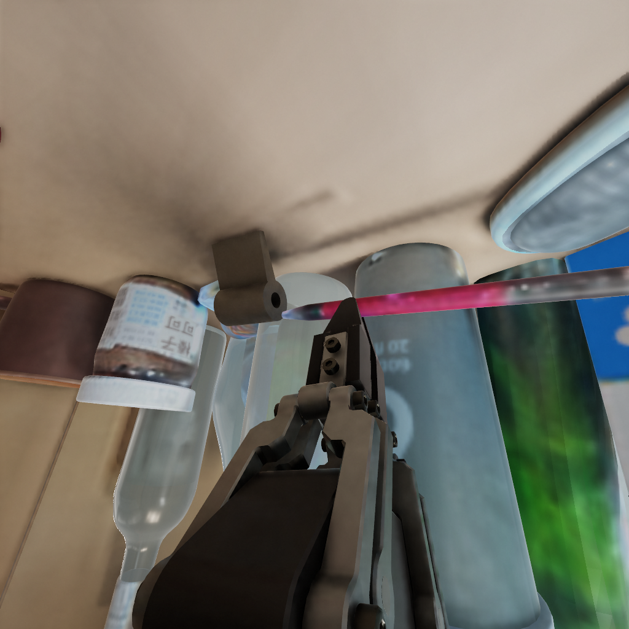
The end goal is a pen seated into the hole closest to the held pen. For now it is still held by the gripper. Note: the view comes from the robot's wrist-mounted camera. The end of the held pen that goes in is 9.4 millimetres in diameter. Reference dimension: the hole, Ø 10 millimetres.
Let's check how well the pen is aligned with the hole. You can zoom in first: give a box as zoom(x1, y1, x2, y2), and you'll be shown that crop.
zoom(250, 270, 350, 370)
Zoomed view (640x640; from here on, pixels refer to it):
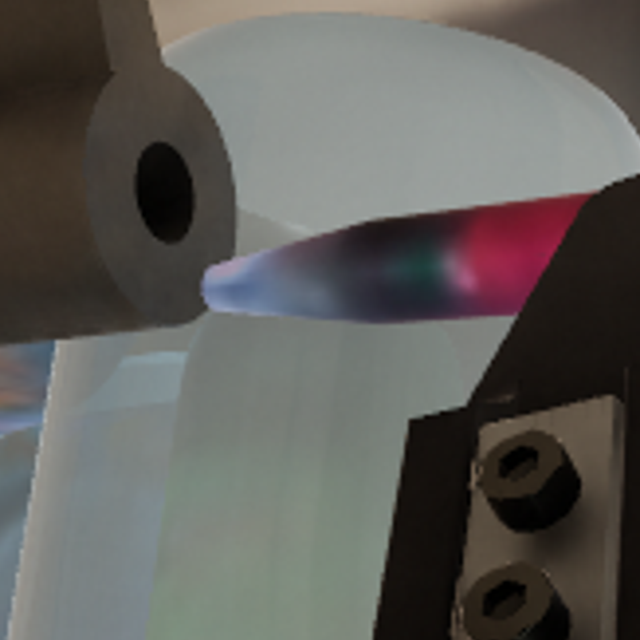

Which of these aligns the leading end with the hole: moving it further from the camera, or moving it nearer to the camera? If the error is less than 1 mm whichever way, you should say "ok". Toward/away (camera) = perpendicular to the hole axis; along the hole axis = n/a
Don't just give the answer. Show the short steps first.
Leading end at (216, 288), hole at (165, 192)
Gap along the axis ≈ 6.3 mm
Pushed straight in, it lands at (162, 294)
Its miss has a component of 17.5 px nearer to the camera
Scale that way ≈ 5.84 px/mm
Offset = 17.5 / 5.84 = 3.0 mm
Answer: Further

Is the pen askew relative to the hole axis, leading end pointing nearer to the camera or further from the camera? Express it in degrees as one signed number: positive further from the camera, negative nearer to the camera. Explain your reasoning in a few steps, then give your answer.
Leading end at (216, 288)
30 mm back along its center line: (490, 260)
If it were straight, that would be at (503, 254)
The difference has a component of 12.4 px nearer to the camera
At about 4.66 px/mm, that's 12.4 / 4.66 = 2.7 mm
Its back end leans asin(2.7 / 30) = 5° that way, so its leading end points further from the camera
Answer: +5
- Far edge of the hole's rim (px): (194, 190)
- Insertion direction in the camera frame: [-0.89, 0.10, 0.45]
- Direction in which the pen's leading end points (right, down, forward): [-0.85, 0.08, 0.53]
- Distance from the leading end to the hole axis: 10.2 mm
